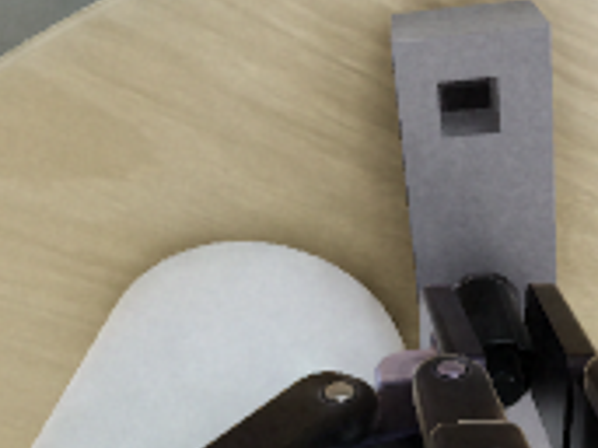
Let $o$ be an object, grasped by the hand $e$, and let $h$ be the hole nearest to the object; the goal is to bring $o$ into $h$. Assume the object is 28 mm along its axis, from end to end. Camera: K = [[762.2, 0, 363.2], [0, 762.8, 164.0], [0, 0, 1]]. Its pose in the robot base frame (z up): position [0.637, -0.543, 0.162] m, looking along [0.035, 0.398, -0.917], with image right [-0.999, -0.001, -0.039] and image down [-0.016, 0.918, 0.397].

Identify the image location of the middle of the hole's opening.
[482, 304]
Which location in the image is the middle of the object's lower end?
[480, 303]
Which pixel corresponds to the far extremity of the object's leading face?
[484, 328]
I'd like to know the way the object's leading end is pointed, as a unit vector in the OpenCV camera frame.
[-0.02, -0.50, 0.87]
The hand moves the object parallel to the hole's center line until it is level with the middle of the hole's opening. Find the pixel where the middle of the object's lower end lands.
[478, 290]
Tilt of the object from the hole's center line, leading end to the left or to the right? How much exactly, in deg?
2° left
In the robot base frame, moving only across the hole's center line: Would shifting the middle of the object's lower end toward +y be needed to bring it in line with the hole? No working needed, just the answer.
Yes
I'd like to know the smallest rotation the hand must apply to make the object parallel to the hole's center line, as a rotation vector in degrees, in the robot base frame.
[6, 3, 0]
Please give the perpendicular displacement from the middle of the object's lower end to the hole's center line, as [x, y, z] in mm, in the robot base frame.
[-1.3, 3.8, 0.0]
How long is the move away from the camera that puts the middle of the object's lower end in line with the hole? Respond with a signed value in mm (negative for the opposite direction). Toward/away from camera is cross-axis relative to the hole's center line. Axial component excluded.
4.0
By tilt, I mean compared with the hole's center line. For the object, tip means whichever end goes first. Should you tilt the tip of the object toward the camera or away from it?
away
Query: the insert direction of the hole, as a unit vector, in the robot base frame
[0.00, 0.00, -1.00]
